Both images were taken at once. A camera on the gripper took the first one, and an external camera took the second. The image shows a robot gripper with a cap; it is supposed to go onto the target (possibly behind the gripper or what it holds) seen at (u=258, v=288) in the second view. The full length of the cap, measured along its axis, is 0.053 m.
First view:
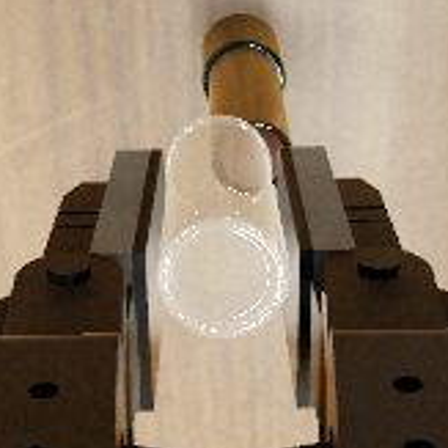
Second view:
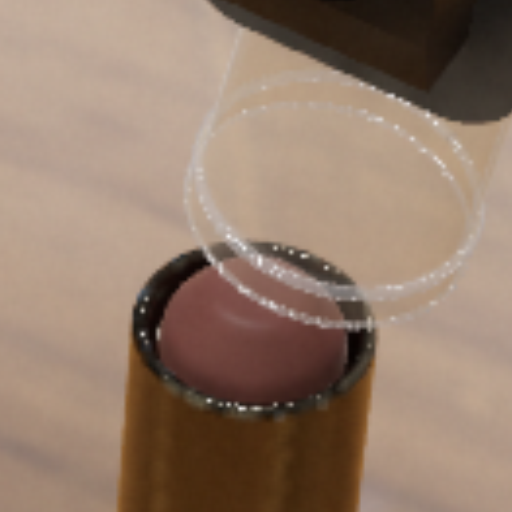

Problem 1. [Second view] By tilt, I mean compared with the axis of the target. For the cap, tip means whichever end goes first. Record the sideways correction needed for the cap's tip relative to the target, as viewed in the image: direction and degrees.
Right, 9°
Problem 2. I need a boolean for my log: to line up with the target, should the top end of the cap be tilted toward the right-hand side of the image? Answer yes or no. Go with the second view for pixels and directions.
no
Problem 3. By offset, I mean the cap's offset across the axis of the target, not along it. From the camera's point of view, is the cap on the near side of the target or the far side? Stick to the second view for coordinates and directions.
The far side.
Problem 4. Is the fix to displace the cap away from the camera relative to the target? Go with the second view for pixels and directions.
No
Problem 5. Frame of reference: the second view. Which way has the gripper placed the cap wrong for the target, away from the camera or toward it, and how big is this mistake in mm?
Away from the camera, 5.1 mm.
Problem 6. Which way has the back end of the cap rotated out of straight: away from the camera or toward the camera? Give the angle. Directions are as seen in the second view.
Toward the camera, 3°
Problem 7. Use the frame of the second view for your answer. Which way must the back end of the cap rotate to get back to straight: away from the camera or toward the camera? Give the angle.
Away from the camera, 3°
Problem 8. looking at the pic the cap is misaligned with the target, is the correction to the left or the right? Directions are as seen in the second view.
to the left
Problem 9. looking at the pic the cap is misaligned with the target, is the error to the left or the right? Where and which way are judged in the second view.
to the right
